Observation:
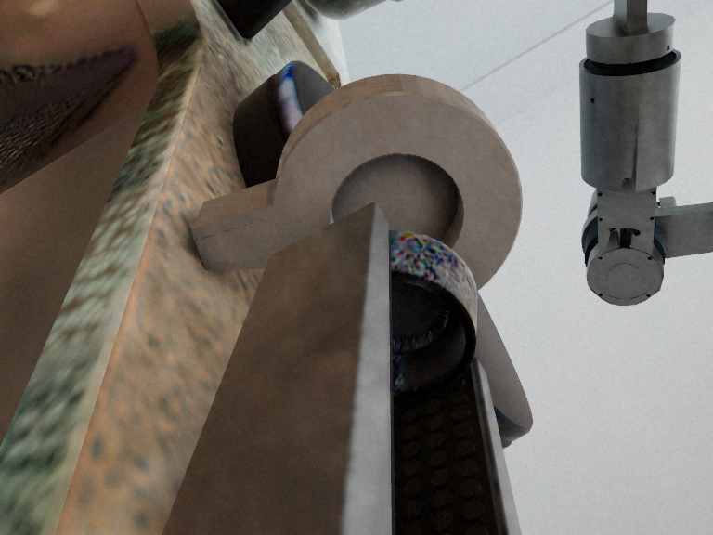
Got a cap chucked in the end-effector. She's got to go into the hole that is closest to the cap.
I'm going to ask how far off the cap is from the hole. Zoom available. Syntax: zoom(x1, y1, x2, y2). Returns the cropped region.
zoom(210, 80, 530, 400)
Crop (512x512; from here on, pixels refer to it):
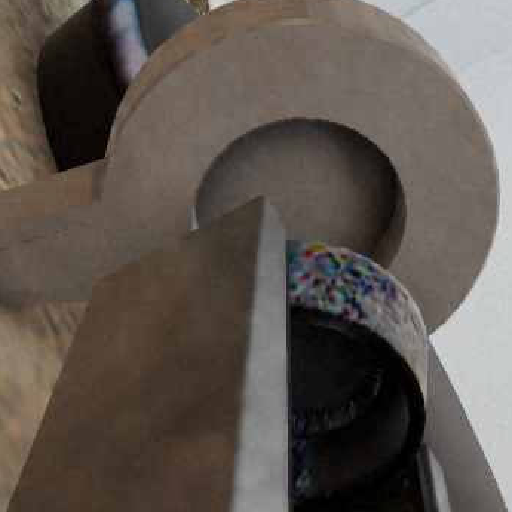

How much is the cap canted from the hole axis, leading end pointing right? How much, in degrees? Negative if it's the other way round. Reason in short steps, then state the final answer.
Leading end at (303, 340)
10 mm back along its center line: (294, 395)
If it were straight, that would be at (310, 387)
The difference has a component of 16.7 px left
At about 9.03 px/mm, that's 16.7 / 9.03 = 1.8 mm
Its back end leans asin(1.8 / 10) = 10° that way, so its leading end points right
=> 10

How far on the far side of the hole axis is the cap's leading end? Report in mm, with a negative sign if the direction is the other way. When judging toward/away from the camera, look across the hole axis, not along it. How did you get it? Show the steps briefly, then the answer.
Leading end at (303, 340), hole at (299, 221)
Gap along the axis ≈ 29.0 mm
Pushed straight in, it lands at (287, 232)
Its miss has a component of 9.2 px farther from the camera
Scale that way ≈ 6.32 px/mm
Offset = 9.2 / 6.32 = 1.5 mm
=> 1.5

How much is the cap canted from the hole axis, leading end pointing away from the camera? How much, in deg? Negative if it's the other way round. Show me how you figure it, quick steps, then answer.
Leading end at (303, 340)
10 mm back along its center line: (294, 395)
If it were straight, that would be at (310, 387)
The difference has a component of 5.8 px farther from the camera
At about 7.43 px/mm, that's 5.8 / 7.43 = 0.8 mm
Its back end leans asin(0.8 / 10) = 5° that way, so its leading end points closer to the camera
=> -5

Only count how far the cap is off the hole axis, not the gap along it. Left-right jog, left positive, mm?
-1.8 mm

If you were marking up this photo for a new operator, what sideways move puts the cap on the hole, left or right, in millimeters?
Right, 1.8 mm

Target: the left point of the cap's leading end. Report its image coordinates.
(183, 344)

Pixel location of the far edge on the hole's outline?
(313, 313)

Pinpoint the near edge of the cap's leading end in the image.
(284, 234)

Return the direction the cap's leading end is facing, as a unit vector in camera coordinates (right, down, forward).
[0.15, -0.58, 0.80]
